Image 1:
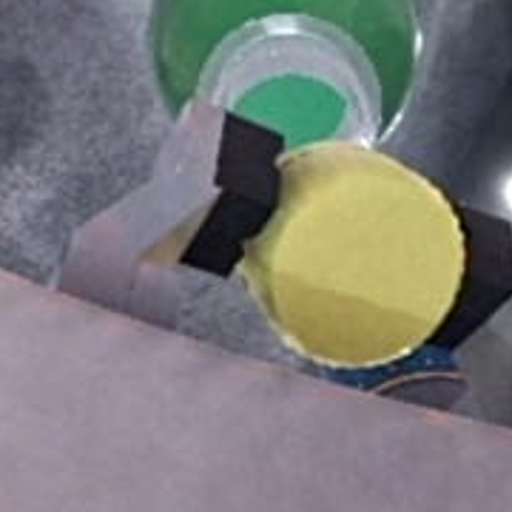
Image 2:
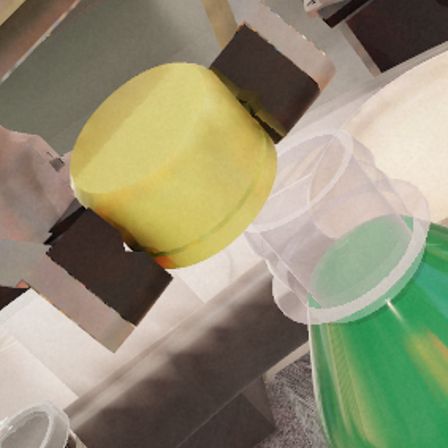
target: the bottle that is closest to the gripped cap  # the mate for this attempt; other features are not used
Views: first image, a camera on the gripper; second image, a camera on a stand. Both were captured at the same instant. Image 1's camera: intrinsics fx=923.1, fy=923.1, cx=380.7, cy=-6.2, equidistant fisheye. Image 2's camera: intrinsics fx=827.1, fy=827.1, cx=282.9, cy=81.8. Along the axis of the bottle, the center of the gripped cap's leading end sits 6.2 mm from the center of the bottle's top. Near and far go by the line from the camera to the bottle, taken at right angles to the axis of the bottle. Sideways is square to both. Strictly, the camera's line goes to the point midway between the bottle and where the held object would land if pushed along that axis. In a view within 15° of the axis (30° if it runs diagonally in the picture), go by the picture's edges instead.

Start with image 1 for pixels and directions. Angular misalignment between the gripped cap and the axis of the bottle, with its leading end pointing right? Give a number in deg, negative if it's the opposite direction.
-12.1
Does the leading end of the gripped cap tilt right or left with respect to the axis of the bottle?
left
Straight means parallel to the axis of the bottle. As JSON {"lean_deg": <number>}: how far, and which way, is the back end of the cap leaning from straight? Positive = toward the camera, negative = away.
{"lean_deg": 9.1}
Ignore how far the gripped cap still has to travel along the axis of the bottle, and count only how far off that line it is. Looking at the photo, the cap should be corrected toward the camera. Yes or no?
Yes
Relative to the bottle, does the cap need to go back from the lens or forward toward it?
Forward toward the lens, 14.8 mm.
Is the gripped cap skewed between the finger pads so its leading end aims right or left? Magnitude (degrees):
left, 0.1 degrees
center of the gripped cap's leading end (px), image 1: (331, 238)
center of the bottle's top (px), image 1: (291, 140)
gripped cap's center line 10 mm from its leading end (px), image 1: (349, 255)
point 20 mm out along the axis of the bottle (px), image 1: (296, 189)
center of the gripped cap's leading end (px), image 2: (202, 191)
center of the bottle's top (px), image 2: (292, 178)
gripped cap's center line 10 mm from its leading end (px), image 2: (169, 158)
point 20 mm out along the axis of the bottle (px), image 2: (223, 93)
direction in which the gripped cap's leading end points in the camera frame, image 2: [0.50, 0.65, 0.58]
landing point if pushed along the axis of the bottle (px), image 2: (223, 215)
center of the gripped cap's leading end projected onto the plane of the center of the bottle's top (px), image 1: (328, 221)
